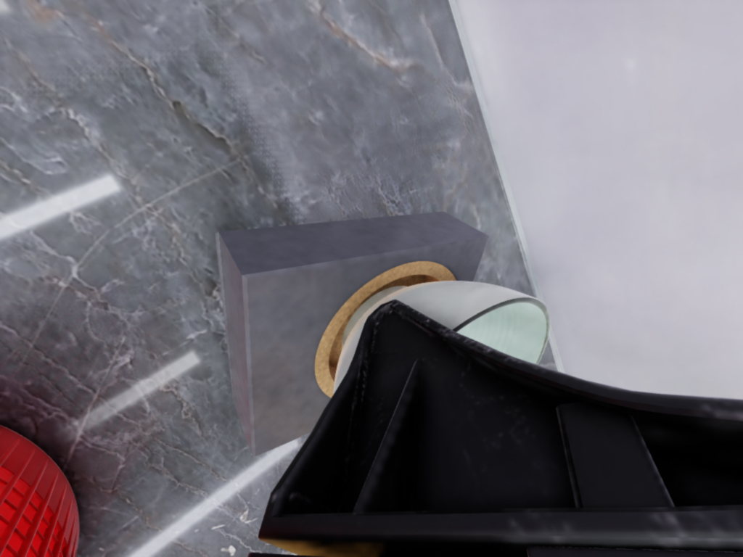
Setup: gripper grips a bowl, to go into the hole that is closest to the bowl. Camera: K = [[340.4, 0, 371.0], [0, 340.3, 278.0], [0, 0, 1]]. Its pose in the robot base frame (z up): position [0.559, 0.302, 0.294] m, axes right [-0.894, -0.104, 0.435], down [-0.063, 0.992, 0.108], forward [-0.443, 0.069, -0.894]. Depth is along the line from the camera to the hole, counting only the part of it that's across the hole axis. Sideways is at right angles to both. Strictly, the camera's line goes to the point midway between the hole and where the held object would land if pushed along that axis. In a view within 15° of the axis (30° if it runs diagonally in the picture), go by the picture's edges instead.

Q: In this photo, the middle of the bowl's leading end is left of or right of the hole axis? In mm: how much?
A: 0.2 mm left
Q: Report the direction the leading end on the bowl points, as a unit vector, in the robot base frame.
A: [0.20, -0.39, -0.90]
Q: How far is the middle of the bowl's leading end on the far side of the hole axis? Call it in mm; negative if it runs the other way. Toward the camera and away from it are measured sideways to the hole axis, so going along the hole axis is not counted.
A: -16.8
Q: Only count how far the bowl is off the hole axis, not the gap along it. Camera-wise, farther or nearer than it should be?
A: Nearer
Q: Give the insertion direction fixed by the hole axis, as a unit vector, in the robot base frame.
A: [0.20, -0.40, -0.90]
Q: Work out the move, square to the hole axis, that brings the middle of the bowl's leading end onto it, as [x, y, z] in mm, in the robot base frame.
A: [-12.6, 9.0, -6.7]
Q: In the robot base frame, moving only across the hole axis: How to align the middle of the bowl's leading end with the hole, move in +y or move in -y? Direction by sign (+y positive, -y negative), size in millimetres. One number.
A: 9.0
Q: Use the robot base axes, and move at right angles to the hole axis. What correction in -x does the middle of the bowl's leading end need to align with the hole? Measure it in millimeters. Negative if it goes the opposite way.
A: 12.6
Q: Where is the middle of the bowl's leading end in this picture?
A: (384, 327)
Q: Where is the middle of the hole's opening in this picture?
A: (394, 337)
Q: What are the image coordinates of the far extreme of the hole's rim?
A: (417, 363)
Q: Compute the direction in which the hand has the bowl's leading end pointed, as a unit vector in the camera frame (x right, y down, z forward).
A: [-0.53, -0.50, 0.69]
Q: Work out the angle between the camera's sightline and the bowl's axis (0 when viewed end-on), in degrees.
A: 54
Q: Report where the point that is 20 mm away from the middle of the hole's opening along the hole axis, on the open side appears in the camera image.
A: (414, 359)
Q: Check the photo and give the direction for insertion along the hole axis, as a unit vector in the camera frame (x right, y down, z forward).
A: [-0.53, -0.50, 0.69]
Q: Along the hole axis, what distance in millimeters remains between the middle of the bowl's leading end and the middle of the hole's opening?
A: 2.1 mm
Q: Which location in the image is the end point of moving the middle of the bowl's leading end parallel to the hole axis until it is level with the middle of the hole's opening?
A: (382, 325)
